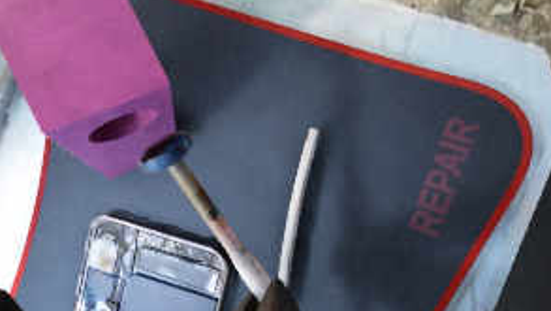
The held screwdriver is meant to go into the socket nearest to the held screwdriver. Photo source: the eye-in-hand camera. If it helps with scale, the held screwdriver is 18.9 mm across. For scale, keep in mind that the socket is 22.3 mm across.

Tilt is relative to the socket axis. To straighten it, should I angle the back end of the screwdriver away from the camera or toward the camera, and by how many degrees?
Toward the camera, 19 degrees
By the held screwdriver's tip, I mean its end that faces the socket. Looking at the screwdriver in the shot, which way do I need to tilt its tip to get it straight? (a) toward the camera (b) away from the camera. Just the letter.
b
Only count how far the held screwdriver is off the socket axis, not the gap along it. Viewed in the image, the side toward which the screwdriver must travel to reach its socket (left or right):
Left
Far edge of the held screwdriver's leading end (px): (156, 139)
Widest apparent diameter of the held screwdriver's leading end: 52 px
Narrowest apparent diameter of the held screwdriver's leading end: 6 px
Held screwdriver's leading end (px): (159, 141)
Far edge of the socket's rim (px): (129, 134)
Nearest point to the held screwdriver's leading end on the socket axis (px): (134, 147)
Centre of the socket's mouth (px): (124, 126)
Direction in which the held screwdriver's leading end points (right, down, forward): [-0.47, -0.82, -0.33]
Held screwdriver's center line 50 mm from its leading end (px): (236, 251)
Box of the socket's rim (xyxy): [88, 109, 157, 142]
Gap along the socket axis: 7.4 mm
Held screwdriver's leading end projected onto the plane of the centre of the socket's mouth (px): (149, 121)
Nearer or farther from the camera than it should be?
farther
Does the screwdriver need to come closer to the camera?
Yes.
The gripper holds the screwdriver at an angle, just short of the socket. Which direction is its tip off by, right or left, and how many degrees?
Left, 9 degrees
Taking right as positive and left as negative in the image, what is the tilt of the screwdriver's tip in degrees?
-9°
